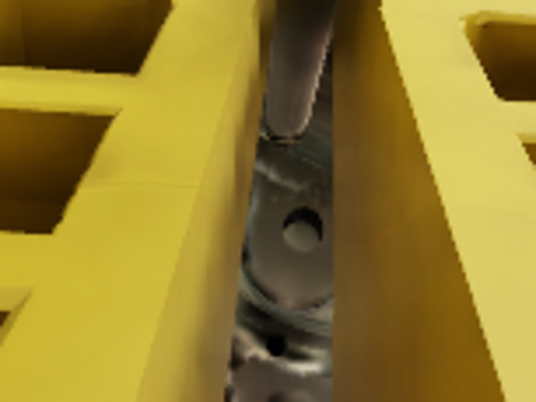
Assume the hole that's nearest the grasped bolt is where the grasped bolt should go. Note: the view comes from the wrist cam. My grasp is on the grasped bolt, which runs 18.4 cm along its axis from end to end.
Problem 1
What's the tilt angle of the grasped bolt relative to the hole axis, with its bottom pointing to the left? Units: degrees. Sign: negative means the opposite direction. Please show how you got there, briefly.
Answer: Bottom at (285, 128)
30 mm back along its center line: (295, 67)
If it were straight, that would be at (292, 44)
The difference has a component of 2.9 px to the right
At about 9.6 px/mm, that's 2.9 / 9.6 = 0.3 mm
Its tail end leans asin(0.3 / 30) = 1° that way, so its bottom points to the left
Final answer: 1
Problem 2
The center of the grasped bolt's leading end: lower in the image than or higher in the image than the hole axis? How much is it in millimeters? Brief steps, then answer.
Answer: Bottom at (285, 128), hole at (302, 229)
Gap along the axis ≈ 21.9 mm
Pushed straight in, it lands at (281, 170)
Its miss has a component of 58.7 px toward the top of the picture
Scale that way ≈ 7.33 px/mm
Offset = 58.7 / 7.33 = 8.0 mm
Final answer: 8.0 mm higher
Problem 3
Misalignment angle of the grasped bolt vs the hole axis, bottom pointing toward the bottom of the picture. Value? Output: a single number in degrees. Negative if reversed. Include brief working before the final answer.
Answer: Bottom at (285, 128)
30 mm back along its center line: (295, 67)
If it were straight, that would be at (292, 44)
The difference has a component of 23.1 px toward the bottom of the picture
At about 9.49 px/mm, that's 23.1 / 9.49 = 2.4 mm
Its tail end leans asin(2.4 / 30) = 5° that way, so its bottom points toward the top of the picture
Final answer: -5
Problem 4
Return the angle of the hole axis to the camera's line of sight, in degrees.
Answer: 11
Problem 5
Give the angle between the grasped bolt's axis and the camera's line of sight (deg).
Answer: 11
